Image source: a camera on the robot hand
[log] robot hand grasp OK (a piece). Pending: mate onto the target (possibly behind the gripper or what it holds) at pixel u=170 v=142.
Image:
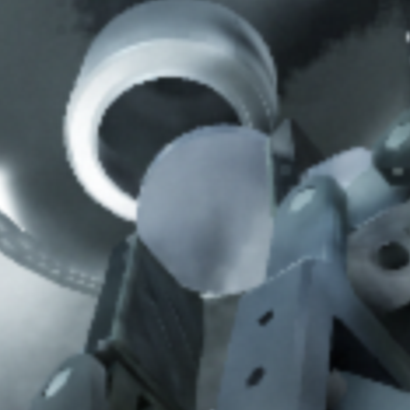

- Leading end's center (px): (223, 203)
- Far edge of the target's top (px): (164, 211)
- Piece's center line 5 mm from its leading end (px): (223, 214)
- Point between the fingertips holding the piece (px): (232, 214)
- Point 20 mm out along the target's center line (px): (161, 195)
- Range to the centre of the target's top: 18.3 cm
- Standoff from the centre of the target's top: 0.0049 m
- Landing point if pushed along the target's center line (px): (224, 190)
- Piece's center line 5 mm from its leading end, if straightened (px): (223, 217)
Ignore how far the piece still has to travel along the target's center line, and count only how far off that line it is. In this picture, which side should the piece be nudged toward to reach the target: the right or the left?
It should be nudged toward the left.
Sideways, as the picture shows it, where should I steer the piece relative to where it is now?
Further left
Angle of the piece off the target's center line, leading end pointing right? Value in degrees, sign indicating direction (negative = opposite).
-0.1
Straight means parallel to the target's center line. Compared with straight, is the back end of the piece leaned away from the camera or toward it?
Toward the camera
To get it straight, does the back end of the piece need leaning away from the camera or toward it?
Away from the camera
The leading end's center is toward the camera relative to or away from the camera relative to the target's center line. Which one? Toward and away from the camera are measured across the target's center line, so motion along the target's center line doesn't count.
Away
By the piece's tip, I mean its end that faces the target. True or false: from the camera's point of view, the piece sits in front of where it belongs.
False
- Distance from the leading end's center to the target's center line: 0.0160 m
